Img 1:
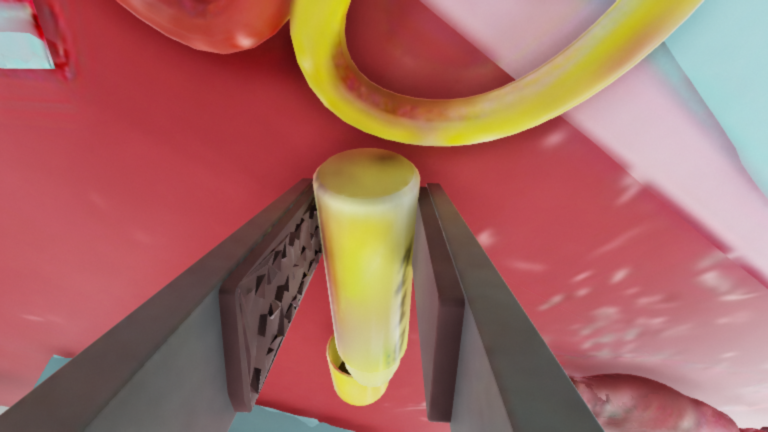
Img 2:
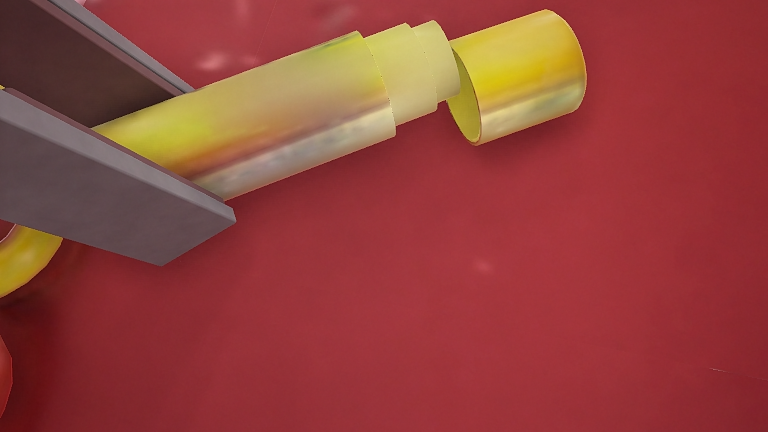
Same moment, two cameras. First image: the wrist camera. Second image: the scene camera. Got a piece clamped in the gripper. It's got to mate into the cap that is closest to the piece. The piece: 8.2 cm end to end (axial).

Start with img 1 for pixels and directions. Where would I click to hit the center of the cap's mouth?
(358, 348)

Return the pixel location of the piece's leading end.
(372, 363)

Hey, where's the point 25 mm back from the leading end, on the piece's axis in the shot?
(371, 323)

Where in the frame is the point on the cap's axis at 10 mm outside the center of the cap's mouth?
(356, 334)

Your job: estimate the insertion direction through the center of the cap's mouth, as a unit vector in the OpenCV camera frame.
[0.00, 0.74, 0.67]

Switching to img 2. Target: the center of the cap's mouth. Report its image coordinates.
(459, 94)

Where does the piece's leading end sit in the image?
(444, 58)

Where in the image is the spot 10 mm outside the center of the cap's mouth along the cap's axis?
(418, 108)

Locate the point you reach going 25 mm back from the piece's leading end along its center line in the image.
(338, 97)

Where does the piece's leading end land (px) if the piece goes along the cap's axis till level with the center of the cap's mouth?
(450, 56)

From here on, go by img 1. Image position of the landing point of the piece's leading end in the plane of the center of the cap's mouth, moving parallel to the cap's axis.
(372, 365)

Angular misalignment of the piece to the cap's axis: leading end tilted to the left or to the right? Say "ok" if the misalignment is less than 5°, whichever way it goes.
ok

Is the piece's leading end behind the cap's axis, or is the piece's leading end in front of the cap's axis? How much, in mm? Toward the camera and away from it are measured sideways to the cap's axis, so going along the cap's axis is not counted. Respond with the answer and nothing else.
In front, 7.4 mm

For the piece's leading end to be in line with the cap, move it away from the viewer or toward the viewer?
Away

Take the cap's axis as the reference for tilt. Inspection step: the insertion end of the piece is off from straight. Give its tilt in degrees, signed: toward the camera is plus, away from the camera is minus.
3.7°

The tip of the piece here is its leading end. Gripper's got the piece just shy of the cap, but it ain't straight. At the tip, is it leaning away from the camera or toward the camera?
Toward

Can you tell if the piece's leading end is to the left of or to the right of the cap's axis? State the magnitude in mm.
Right, 4.9 mm

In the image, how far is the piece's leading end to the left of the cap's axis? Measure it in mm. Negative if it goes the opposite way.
-4.9
